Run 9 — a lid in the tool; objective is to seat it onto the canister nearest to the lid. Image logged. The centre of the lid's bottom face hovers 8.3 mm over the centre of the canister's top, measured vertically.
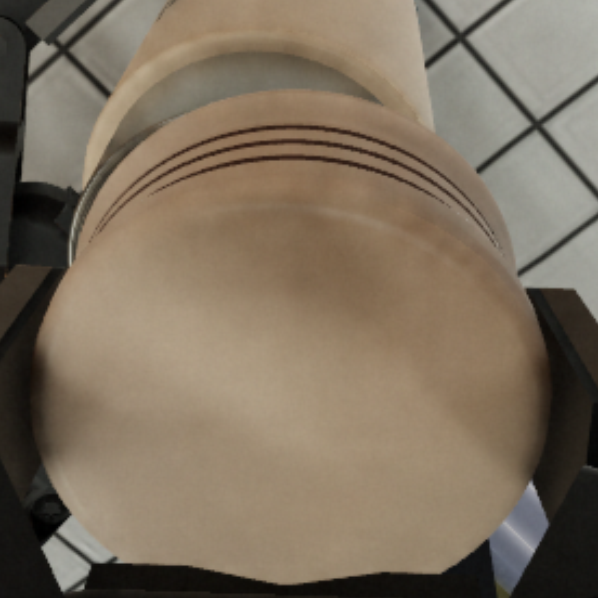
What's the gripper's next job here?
Tilt the lid's back end 2° left, pivoting on its leading end. Move the lid 7.6 mm left and 3.4 mm away from the camera. Then push it straight on.
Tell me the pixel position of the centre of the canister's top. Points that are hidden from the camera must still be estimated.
(248, 274)
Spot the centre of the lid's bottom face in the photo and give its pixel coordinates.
(296, 291)
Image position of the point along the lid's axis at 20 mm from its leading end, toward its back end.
(293, 373)
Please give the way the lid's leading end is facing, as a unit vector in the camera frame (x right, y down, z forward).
[-0.02, -0.38, 0.92]
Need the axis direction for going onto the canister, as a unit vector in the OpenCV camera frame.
[0.02, -0.38, 0.92]
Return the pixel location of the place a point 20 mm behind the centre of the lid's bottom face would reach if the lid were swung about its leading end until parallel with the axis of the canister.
(287, 373)
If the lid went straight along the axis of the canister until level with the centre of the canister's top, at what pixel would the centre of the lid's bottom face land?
(299, 262)
